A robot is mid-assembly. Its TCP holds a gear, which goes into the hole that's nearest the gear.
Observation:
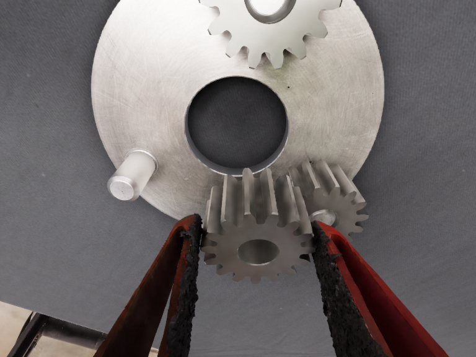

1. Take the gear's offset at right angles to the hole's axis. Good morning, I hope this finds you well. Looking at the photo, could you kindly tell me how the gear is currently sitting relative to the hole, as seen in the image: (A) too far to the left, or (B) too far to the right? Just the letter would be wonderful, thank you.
B
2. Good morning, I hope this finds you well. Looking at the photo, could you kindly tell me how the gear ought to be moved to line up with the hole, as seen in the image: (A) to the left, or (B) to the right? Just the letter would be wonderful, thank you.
A
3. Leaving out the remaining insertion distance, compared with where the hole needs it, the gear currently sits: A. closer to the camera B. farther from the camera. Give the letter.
B
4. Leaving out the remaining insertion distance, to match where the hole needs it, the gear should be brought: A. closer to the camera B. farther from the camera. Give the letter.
A
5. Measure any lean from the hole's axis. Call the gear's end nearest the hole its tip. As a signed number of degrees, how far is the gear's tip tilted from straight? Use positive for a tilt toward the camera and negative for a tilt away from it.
+5°
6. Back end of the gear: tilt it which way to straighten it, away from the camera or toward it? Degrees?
Toward the camera, 5°
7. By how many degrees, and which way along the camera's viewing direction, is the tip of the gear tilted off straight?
5° toward the camera
